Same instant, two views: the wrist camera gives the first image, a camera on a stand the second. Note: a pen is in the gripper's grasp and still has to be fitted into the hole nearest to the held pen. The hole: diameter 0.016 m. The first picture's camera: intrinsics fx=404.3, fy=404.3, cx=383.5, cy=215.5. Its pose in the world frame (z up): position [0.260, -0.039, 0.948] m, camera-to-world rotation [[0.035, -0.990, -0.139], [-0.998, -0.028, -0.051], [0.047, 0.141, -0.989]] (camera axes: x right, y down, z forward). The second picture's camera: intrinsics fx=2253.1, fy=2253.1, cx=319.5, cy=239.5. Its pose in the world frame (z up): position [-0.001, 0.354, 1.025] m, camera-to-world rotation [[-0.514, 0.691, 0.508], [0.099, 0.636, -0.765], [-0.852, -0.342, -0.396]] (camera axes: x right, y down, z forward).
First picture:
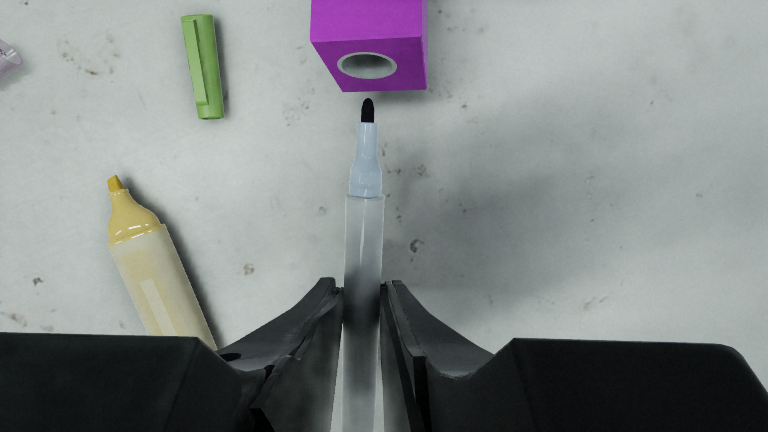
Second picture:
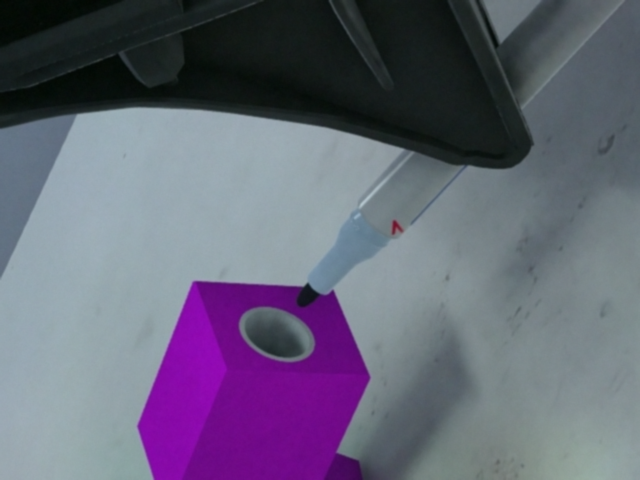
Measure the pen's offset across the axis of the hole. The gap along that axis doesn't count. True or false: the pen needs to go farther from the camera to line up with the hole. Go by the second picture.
False

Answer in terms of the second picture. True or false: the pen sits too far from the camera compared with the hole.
True

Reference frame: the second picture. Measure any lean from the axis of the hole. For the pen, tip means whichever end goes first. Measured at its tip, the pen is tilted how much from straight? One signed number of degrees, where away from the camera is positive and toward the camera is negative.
-6°

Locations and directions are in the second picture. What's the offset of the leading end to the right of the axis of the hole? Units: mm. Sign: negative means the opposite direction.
2.0

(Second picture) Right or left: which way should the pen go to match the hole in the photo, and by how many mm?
Left, 2.0 mm

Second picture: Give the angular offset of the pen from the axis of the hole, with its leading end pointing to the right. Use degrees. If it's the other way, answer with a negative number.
-17

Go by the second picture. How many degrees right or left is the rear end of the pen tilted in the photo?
17° right.
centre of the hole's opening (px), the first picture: x=367, y=66
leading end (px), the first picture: x=368, y=98
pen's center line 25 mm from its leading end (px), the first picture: x=365, y=176
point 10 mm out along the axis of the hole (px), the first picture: x=366, y=97
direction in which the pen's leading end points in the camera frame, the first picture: [0.04, -0.97, -0.24]
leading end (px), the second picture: x=298, y=305
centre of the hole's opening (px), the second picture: x=277, y=334
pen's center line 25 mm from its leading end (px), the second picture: x=363, y=235
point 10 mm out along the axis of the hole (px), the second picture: x=290, y=302
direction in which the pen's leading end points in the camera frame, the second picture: [-0.60, 0.65, 0.47]
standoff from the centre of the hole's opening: 9.2 mm
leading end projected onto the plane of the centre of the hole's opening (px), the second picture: x=286, y=334
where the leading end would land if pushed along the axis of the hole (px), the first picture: x=369, y=69
